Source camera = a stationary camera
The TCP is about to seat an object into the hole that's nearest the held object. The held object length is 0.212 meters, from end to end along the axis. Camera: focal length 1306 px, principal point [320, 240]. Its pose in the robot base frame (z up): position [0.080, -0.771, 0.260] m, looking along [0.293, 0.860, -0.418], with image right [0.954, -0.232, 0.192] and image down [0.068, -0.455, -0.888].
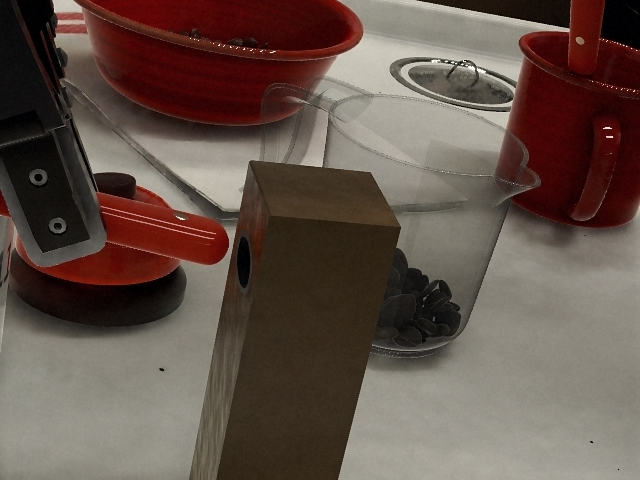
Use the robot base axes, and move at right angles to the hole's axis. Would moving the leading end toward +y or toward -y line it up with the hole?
-y

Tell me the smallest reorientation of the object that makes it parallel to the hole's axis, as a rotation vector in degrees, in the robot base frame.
[0, -10, -1]

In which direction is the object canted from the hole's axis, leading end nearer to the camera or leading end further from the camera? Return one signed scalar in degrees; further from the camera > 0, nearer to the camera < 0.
4.8

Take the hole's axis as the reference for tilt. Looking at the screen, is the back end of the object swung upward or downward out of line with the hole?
upward

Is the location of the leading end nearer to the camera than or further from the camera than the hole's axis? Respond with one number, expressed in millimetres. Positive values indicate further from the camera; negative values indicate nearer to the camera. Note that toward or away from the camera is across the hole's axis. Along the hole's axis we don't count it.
1.4

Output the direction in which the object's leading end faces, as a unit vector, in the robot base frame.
[0.99, -0.02, -0.17]

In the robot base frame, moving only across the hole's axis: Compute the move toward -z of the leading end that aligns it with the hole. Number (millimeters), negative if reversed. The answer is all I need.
3.0

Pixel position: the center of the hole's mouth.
[243, 262]

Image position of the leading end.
[227, 246]

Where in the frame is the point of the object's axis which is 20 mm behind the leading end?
[159, 230]

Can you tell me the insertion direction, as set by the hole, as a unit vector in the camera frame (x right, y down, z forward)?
[0.96, 0.08, 0.27]

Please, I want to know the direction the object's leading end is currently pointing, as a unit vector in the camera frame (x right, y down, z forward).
[0.91, 0.22, 0.34]

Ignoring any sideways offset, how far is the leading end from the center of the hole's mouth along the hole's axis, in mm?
4.6 mm

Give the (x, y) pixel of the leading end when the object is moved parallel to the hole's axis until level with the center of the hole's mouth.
[243, 247]
